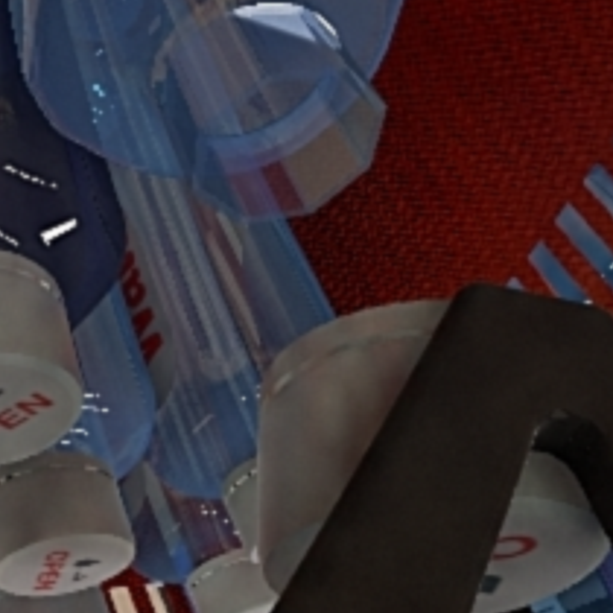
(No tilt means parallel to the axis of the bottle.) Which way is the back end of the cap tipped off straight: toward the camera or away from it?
The back end is tipped toward the camera.

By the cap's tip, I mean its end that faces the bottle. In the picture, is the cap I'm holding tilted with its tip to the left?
No
